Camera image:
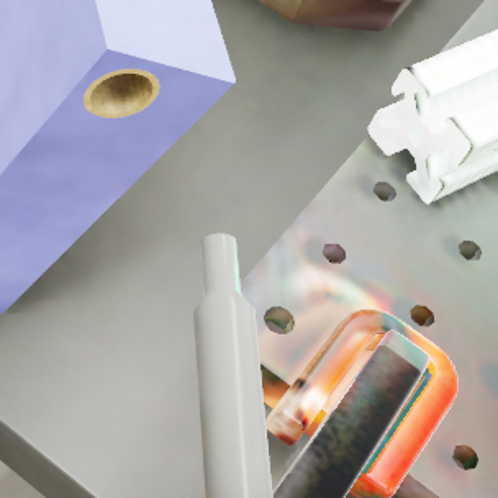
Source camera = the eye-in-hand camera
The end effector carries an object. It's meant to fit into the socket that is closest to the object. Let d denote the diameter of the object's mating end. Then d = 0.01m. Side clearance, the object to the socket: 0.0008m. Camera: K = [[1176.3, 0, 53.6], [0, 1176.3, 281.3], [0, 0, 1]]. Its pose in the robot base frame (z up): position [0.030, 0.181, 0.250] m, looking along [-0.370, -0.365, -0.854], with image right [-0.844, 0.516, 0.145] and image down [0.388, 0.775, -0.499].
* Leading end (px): x=217, y=242
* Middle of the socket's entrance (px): x=121, y=94
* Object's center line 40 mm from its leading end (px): x=236, y=472
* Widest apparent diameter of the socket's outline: 65 px
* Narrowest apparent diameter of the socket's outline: 38 px
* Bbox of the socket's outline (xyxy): [90, 73, 153, 114]
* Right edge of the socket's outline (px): x=152, y=85
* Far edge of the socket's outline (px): x=127, y=112
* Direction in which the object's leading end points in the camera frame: [-0.01, -0.89, 0.45]
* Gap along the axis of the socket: 33 mm
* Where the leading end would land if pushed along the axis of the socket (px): x=175, y=89
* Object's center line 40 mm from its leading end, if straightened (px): x=280, y=466

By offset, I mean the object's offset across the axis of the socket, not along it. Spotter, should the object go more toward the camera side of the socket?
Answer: Yes

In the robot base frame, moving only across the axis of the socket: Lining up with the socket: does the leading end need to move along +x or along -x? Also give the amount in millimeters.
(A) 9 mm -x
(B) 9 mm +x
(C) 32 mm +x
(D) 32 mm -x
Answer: B

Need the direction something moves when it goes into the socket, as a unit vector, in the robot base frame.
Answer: [-0.37, -0.93, 0.00]

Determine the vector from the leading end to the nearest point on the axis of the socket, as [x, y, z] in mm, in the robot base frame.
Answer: [9.2, -3.6, -0.8]

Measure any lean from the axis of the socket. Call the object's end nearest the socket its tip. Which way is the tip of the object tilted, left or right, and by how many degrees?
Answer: Right, 9 degrees

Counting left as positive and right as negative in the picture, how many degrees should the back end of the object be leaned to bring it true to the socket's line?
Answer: -9°

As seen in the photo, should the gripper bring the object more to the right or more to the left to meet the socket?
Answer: It should bring it more to the left.

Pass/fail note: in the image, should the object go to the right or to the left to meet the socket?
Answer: To the left

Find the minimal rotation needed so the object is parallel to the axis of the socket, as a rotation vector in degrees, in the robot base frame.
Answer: [3, -1, 9]
